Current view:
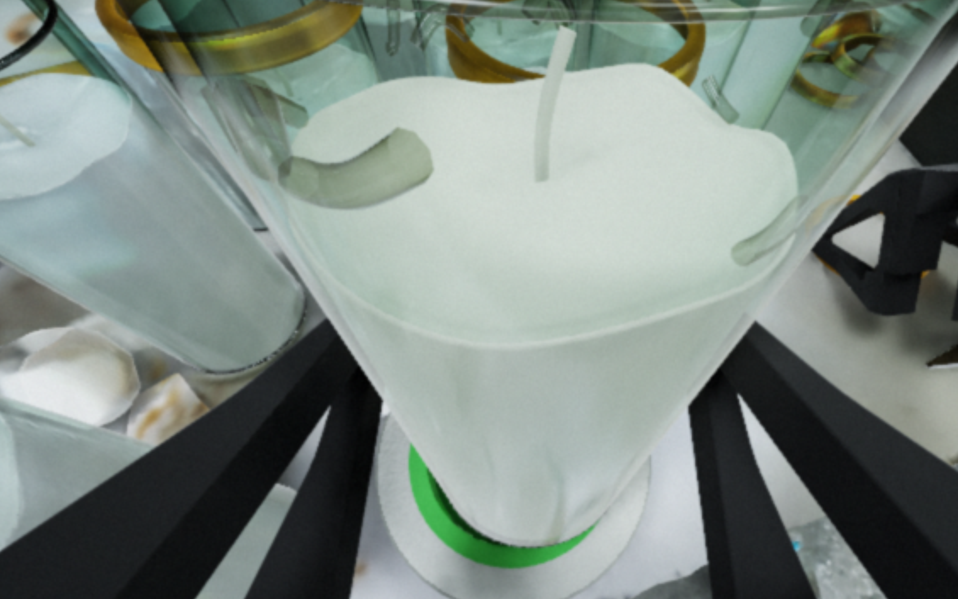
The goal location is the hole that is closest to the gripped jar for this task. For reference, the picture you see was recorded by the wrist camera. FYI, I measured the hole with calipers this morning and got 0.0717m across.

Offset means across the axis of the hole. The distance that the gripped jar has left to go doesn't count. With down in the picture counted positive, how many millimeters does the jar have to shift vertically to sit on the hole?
-2 mm
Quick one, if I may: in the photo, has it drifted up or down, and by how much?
Down, 2 mm
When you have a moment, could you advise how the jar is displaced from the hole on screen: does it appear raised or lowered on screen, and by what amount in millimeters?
Lowered, 2 mm
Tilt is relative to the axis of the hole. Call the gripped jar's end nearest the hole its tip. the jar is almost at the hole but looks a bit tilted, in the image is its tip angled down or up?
its tip is angled down.
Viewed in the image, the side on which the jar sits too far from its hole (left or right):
Right
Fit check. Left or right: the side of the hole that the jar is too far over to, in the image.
Right
